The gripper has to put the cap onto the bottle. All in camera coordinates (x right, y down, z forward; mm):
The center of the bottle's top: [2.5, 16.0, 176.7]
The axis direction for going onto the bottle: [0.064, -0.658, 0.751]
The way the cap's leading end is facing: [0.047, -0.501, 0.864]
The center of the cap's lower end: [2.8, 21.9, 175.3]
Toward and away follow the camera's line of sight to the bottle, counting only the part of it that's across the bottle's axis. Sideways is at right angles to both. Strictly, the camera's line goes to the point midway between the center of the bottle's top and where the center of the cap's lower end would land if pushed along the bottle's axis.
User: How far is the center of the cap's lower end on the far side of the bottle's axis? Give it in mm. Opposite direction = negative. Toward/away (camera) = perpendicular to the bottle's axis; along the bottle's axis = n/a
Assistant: +3.5

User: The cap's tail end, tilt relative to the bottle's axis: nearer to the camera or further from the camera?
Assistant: Nearer

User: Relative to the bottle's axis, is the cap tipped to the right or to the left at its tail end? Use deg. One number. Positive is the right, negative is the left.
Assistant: 0

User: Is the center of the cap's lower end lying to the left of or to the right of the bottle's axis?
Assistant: Right
